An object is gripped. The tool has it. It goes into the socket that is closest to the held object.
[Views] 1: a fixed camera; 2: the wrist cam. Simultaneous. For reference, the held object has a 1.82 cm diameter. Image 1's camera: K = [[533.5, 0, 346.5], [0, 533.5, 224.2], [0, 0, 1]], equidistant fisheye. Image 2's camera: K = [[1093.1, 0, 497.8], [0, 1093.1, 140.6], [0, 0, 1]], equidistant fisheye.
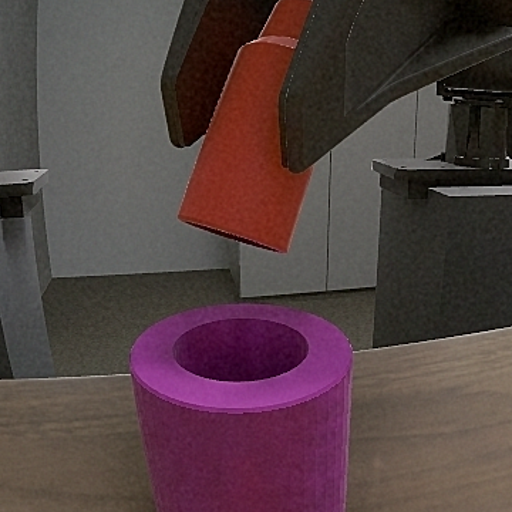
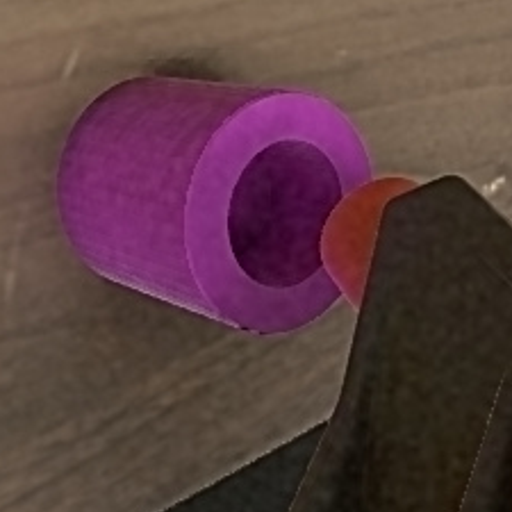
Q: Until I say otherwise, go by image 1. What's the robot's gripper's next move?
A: Swing the object's back end 19 degrees left and 19 degrees to the near side, pivoting on its leading end. Then slide it straight in.
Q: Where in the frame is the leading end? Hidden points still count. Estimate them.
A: (231, 237)
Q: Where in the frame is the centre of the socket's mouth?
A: (240, 346)
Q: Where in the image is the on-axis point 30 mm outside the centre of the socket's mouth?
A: (236, 166)
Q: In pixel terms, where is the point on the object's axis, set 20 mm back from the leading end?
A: (271, 118)
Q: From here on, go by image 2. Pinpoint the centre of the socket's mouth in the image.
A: (287, 214)
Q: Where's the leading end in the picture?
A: (379, 232)
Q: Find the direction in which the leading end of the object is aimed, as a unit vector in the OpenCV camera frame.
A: [-0.49, -0.44, 0.75]
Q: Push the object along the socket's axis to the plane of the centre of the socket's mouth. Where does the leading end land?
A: (291, 213)
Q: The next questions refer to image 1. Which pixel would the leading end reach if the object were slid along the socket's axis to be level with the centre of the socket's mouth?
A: (235, 346)
